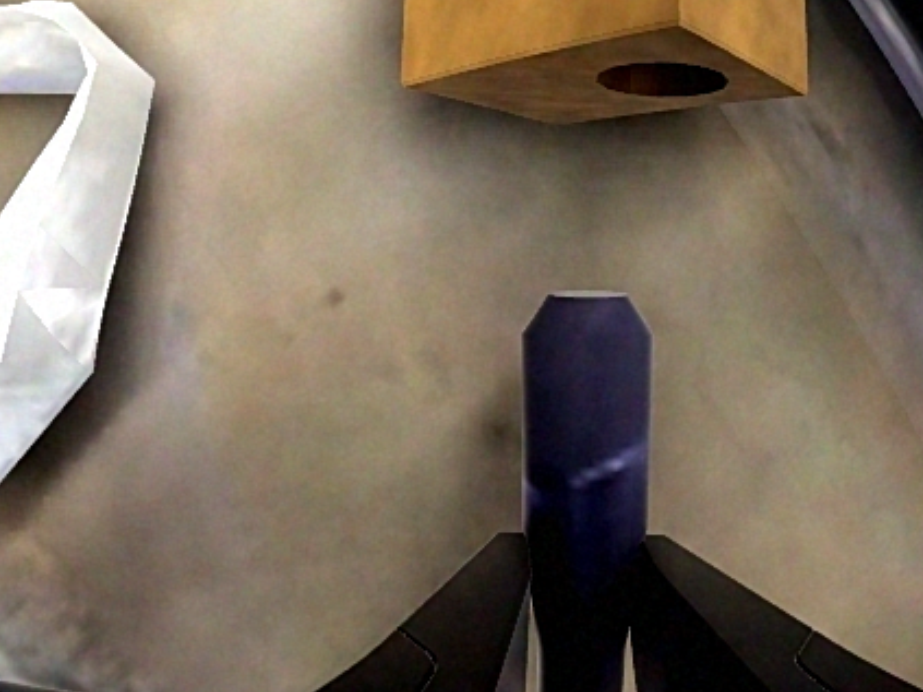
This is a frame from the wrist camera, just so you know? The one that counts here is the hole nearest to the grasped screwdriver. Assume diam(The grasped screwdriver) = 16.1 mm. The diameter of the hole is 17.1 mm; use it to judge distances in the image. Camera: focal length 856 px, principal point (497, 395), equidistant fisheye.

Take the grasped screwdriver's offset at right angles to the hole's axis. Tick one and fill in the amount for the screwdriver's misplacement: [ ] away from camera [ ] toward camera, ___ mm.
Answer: Toward camera, 5.4 mm

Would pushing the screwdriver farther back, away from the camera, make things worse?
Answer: No

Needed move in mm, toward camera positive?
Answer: -5.4 mm

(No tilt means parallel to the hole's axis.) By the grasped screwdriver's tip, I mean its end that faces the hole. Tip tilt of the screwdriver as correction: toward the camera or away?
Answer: As correction, the tip should be tilted 6.2° away from the camera.

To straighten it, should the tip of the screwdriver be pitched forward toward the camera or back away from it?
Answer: The tip should be pitched back away from the camera.

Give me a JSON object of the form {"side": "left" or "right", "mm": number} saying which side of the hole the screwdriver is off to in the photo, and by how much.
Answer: {"side": "left", "mm": 8.7}

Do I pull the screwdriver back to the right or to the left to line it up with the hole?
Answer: right
